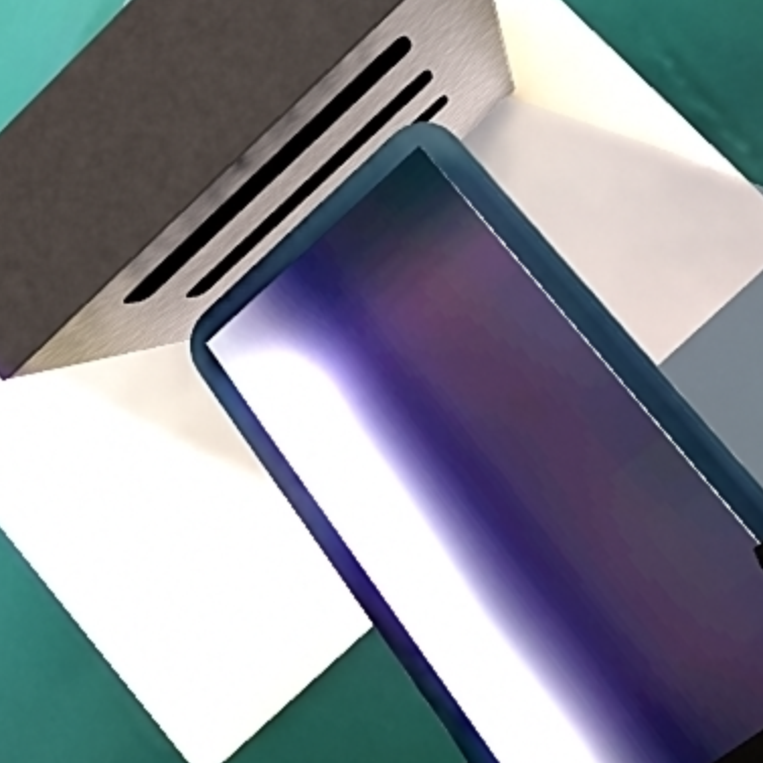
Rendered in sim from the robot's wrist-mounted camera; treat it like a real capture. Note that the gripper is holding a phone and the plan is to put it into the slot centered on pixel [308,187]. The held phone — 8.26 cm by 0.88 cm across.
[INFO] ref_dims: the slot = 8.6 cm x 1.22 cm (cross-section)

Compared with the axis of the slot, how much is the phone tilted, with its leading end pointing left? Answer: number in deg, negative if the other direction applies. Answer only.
-2.6
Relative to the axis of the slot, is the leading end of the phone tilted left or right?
Right
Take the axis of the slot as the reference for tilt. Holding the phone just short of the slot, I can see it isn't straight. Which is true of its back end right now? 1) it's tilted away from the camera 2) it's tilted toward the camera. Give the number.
2
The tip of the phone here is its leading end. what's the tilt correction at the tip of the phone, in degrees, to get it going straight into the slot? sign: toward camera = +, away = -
+6.6°
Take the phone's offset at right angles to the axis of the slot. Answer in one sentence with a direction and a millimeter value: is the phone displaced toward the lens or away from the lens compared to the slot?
It is displaced 17.1 mm toward the lens.
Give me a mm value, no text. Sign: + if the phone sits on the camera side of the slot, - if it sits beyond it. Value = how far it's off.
17.1
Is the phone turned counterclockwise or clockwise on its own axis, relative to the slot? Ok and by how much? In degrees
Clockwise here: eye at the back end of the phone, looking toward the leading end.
Counterclockwise, 3.8 degrees
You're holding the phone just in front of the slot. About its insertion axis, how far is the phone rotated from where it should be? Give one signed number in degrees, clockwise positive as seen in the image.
-3.8°
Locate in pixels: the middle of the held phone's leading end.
(300, 226)
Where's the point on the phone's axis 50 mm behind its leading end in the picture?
(431, 395)
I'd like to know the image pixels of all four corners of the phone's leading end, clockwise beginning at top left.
(185, 325), (407, 116), (418, 123), (203, 324)
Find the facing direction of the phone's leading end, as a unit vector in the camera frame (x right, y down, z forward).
[-0.62, -0.75, 0.24]
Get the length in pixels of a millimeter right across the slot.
3.9
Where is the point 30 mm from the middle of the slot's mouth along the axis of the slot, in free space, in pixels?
(384, 274)
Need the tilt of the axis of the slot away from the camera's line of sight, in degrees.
74.1 degrees
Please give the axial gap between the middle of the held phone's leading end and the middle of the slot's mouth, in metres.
0.0107 m
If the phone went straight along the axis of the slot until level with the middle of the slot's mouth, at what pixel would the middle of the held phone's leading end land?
(271, 192)
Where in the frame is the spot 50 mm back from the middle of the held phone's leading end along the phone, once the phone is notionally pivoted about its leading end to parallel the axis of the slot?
(440, 389)
